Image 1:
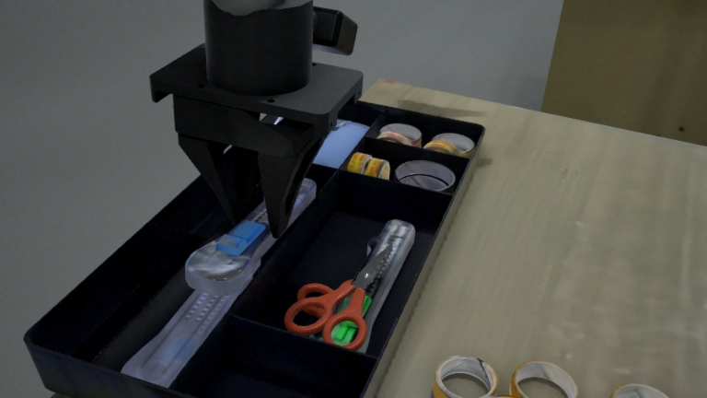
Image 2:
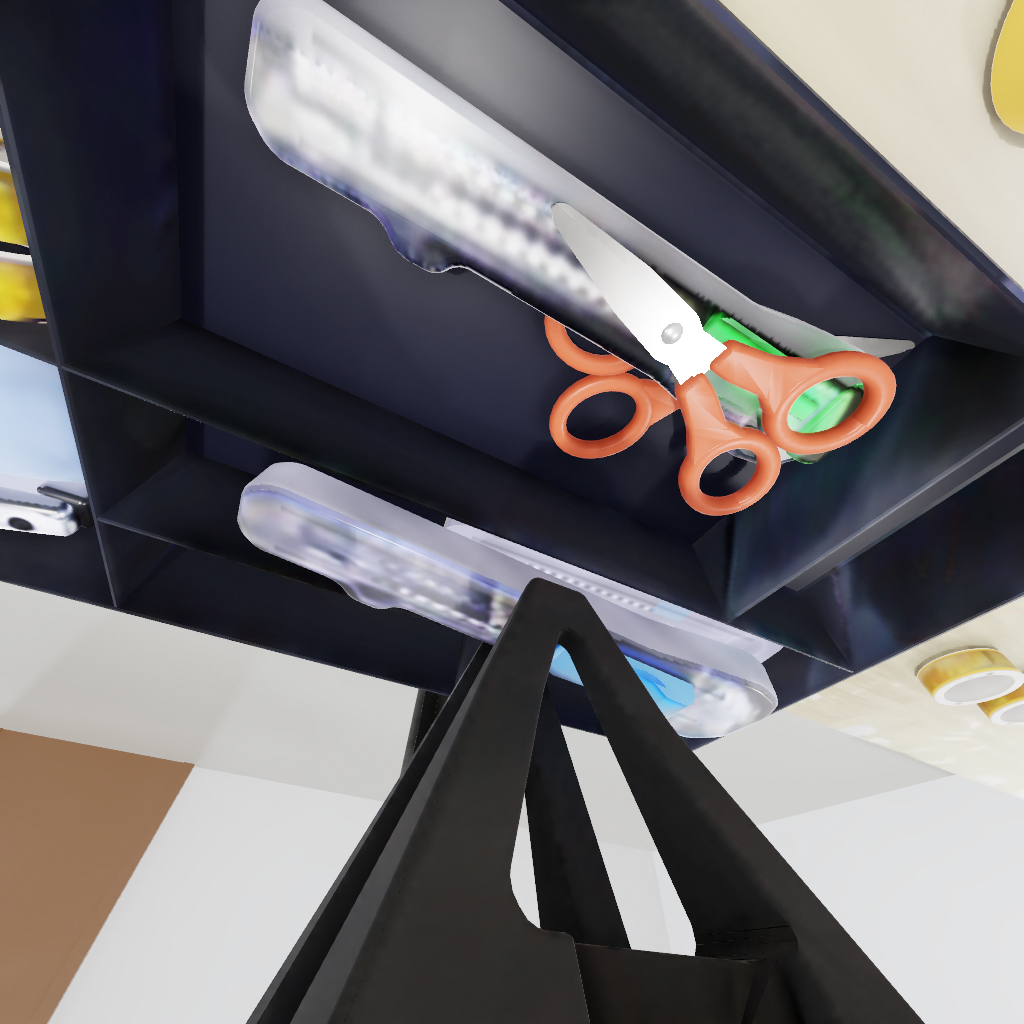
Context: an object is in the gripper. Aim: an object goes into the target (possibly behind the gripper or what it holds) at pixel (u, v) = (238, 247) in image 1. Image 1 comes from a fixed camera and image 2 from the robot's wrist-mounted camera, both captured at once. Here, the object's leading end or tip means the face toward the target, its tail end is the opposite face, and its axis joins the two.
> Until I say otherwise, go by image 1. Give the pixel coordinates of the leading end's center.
(256, 232)

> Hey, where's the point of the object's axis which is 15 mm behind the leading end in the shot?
(257, 211)

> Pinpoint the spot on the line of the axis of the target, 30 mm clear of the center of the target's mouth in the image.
(237, 207)

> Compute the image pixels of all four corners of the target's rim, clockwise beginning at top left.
(284, 157), (337, 169), (167, 389), (91, 364)

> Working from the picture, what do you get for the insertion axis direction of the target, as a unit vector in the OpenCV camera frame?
[-0.05, 0.84, 0.54]

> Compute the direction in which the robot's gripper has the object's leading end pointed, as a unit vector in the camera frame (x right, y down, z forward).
[-0.10, 0.89, 0.45]

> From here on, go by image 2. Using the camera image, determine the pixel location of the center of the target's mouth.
(533, 606)

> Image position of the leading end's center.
(524, 608)

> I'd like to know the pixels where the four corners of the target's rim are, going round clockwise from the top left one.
(63, 368), (851, 671), (752, 718), (97, 518)

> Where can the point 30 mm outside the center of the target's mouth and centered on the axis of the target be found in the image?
(534, 705)

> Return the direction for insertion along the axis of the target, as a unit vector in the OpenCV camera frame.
[0.03, -0.64, 0.77]

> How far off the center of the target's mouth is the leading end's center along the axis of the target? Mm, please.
9.0 mm

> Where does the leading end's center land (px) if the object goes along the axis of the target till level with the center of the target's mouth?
(524, 583)

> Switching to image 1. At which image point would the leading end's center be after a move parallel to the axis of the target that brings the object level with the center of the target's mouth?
(256, 244)

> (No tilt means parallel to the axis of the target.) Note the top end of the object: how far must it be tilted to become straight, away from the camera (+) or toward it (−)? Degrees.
-5°

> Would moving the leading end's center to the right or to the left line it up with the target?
left

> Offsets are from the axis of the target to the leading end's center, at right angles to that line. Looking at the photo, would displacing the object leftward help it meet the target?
Yes

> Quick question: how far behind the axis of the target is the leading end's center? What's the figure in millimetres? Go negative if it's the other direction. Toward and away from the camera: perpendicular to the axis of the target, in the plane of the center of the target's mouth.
2.6

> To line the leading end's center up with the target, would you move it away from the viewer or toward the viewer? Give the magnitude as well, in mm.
toward, 2.6 mm

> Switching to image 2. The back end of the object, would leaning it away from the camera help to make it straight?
Yes
